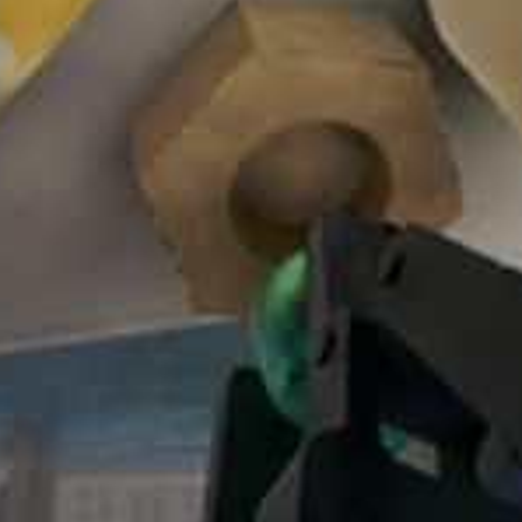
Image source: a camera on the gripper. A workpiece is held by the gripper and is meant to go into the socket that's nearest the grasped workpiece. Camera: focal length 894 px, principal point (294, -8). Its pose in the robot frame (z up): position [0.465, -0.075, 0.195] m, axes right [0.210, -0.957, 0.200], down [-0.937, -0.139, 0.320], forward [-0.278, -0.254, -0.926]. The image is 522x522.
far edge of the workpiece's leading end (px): (352, 364)
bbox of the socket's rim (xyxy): [227, 118, 392, 268]
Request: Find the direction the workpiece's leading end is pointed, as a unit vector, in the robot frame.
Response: [0.01, 0.01, -1.00]
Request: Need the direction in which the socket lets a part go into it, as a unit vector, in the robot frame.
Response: [0.00, 0.00, -1.00]
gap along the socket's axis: 21.4 mm
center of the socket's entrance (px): (311, 195)
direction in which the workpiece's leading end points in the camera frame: [-0.20, -0.33, 0.92]
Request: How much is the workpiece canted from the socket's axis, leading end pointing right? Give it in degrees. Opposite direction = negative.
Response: 0
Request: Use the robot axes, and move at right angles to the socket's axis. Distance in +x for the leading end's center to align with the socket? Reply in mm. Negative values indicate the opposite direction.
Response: 12.0
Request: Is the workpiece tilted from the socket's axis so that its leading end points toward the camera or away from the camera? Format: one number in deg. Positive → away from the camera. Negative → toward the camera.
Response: -1
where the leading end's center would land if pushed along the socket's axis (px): (306, 244)
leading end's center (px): (329, 307)
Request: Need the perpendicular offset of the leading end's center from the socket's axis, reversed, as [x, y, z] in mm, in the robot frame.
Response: [12.0, 1.7, 0.0]
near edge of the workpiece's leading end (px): (305, 245)
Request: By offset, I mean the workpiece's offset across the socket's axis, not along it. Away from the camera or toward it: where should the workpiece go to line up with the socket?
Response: Toward it
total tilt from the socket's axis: 1°
